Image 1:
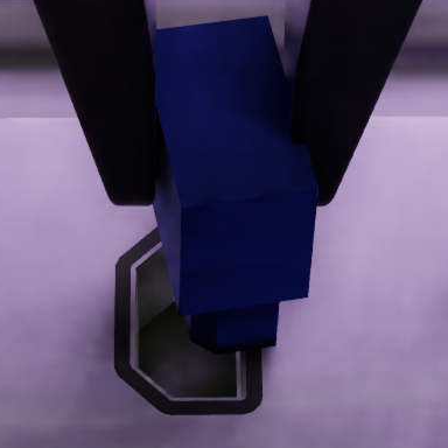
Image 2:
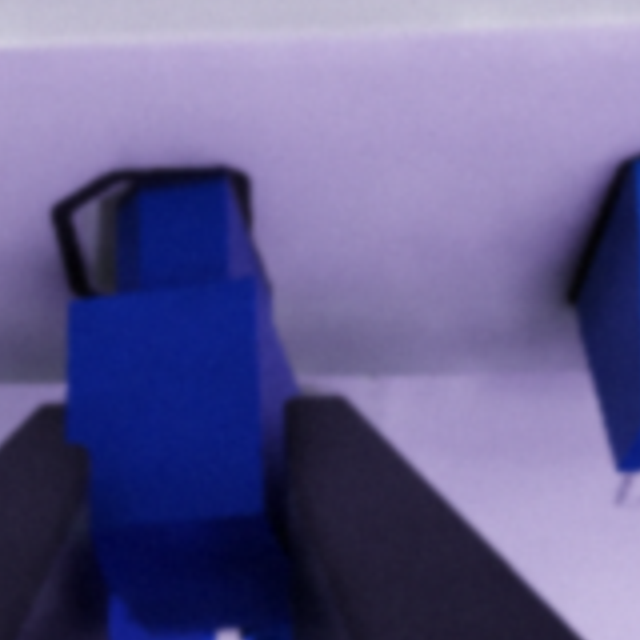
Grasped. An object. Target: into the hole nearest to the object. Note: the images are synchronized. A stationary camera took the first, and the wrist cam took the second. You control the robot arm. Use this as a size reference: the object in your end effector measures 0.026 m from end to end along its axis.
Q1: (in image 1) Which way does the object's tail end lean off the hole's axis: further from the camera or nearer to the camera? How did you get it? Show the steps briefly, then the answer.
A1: Leading end at [218, 284]
20 mm back along its center line: [224, 151]
If it were straight, that would be at [220, 160]
The difference has a component of 8.7 px further from the camera
At about 8.69 px/mm, that's 8.7 / 8.69 = 1.0 mm
Its tail end leans asin(1.0 / 20) = 3° that way, so its leading end points nearer to the camera
Final answer: further

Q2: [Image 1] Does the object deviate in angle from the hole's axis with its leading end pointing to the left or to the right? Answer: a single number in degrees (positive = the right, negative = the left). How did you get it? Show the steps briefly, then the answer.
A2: Leading end at [218, 284]
20 mm back along its center line: [224, 151]
If it were straight, that would be at [220, 160]
The difference has a component of 3.4 px to the right
At about 10.95 px/mm, that's 3.4 / 10.95 = 0.3 mm
Its tail end leans asin(0.3 / 20) = 1° that way, so its leading end points to the left
Final answer: -1

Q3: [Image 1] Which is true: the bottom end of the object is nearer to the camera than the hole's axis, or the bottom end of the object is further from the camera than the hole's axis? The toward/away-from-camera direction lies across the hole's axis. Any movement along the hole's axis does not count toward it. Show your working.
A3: Image 1: leading end at [218, 284], hole at [187, 313]
Image 2: leading end at [195, 237], hole at [155, 250]
Let g be the gap along the axis, d the offset away from image 1's camera, and s the offset to the right in image 1
s ≈ 3.0 mm
In image 1 it looks 2.9 mm out along the axis: 0.55 g + 0.83 d - 0.01 s = 2.9
In image 2 it looks -0.9 mm out along the axis: 0.88 g - 0.48 d - 0.03 s = -0.9
Solving: g = 0.7 mm, d = 3.0 mm
Final answer: further
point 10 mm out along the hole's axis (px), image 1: [187, 254]
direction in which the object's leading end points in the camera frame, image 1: [-0.03, 0.62, 0.78]
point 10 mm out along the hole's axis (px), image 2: [154, 373]
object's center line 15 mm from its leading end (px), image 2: [198, 426]
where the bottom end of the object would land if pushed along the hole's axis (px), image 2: [195, 228]
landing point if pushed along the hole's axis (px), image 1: [218, 288]
